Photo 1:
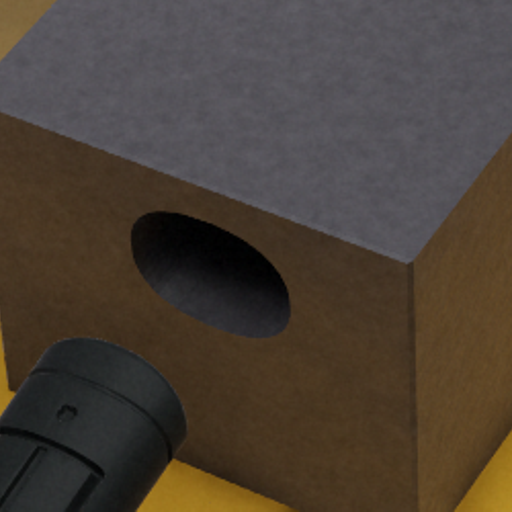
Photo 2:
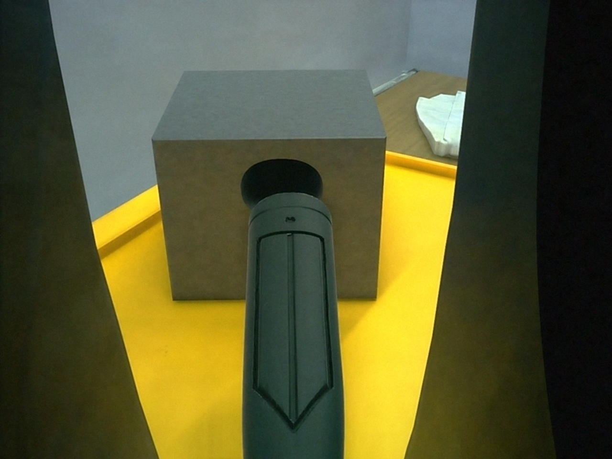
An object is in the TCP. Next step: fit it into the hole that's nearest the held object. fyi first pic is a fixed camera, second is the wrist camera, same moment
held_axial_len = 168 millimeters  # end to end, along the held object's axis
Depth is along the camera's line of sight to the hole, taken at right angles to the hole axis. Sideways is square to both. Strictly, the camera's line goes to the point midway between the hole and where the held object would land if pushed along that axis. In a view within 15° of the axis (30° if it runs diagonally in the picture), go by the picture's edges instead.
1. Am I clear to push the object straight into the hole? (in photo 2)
No. Tilt the object's tail end 7.3° nearer to the camera, pivoting on its leading end. Move the object 2 mm to the left and 4 mm further from the camera. Then guide it straight in.
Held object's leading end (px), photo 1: x=127, y=378
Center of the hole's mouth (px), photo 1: x=209, y=275
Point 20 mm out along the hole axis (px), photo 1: x=118, y=387
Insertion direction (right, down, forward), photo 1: [0.54, -0.60, 0.59]
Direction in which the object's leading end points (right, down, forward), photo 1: [0.52, -0.69, 0.50]
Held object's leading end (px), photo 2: x=290, y=216
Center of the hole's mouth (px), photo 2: x=281, y=189
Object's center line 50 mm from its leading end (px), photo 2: x=291, y=392
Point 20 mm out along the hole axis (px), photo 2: x=280, y=227
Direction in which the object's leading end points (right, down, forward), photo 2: [-0.02, -0.61, 0.79]
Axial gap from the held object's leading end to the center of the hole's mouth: 21 mm
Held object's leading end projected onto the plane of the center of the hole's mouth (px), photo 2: x=291, y=175
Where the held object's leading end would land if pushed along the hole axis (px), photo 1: x=226, y=257
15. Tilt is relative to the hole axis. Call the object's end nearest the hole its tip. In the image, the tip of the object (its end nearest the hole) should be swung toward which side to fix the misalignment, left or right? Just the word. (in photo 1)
right
